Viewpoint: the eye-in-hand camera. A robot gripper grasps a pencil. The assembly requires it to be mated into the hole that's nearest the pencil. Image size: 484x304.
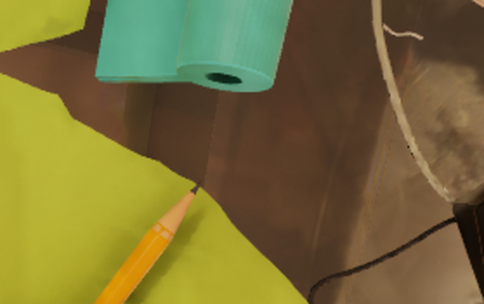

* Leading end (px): (201, 181)
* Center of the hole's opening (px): (223, 78)
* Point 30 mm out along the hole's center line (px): (198, 192)
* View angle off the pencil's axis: 88°
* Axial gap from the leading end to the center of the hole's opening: 27 mm
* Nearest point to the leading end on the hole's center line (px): (201, 181)
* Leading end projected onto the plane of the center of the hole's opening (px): (223, 78)
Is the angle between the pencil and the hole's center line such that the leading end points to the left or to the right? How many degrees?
Right, 26°
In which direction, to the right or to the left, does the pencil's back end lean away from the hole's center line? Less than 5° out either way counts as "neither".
Left
